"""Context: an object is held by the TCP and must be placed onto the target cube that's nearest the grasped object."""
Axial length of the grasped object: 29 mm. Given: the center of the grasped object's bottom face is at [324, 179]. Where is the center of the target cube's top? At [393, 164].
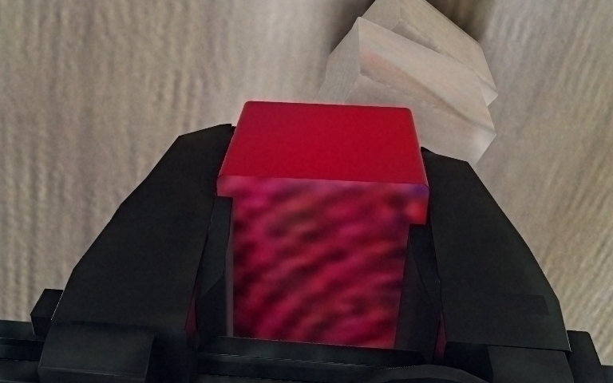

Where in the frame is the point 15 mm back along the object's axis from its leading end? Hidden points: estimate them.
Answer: [322, 222]

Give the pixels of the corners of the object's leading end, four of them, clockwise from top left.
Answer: [243, 100], [412, 107], [398, 252], [245, 245]

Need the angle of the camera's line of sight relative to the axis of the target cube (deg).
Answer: 32

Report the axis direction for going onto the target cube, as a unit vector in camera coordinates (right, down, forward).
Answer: [0.05, -0.56, 0.83]

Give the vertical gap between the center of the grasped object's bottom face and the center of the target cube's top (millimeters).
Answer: 16

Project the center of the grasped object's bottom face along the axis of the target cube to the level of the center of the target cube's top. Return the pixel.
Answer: [326, 136]

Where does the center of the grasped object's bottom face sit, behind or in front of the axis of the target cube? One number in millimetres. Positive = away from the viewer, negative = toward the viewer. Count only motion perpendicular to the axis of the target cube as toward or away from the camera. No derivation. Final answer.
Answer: -7

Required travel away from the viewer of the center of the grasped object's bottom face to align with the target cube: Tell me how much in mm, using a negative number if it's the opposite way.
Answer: +7

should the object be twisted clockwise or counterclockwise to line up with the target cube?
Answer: clockwise

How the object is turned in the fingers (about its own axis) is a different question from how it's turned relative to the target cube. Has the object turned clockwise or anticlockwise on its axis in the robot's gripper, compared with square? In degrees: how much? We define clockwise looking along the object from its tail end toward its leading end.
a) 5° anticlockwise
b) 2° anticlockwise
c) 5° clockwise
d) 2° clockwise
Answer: b

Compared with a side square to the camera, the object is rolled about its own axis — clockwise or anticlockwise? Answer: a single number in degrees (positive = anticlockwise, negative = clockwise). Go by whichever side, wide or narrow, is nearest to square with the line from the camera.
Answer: +1

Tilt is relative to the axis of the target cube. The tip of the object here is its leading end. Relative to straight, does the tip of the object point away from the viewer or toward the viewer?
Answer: away

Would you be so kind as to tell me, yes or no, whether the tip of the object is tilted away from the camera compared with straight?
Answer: Yes
